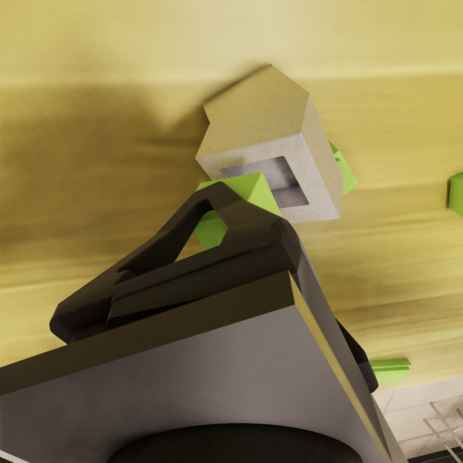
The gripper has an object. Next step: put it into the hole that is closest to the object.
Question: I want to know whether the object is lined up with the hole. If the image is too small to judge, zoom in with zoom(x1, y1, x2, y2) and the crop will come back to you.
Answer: zoom(180, 90, 380, 290)
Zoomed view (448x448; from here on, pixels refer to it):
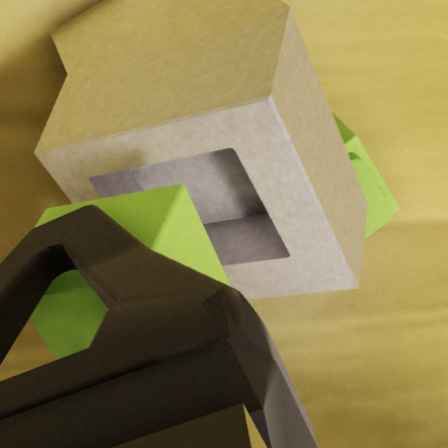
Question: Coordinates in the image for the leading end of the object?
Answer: [143, 258]
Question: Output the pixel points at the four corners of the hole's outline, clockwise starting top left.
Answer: [87, 178], [233, 146], [291, 257], [157, 274]
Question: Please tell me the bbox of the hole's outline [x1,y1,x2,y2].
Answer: [87, 146, 291, 274]
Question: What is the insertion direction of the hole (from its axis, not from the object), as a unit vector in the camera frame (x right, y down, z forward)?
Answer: [0.25, -0.82, 0.52]
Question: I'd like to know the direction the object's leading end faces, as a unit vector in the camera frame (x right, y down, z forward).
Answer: [0.34, -0.70, 0.63]
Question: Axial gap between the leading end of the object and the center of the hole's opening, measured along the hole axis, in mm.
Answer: 15.5 mm
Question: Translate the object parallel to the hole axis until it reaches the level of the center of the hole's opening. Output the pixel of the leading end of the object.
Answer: [160, 201]
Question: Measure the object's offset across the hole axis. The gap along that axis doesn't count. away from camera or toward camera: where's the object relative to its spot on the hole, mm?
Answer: toward camera, 2.6 mm
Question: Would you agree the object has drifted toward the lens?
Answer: Yes
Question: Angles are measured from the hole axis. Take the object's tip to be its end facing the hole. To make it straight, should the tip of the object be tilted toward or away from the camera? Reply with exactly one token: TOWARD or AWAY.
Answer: TOWARD
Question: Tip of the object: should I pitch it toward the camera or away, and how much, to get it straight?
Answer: Toward, 8°
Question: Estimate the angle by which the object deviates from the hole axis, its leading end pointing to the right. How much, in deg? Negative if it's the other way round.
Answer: 6
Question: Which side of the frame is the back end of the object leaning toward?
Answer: Left
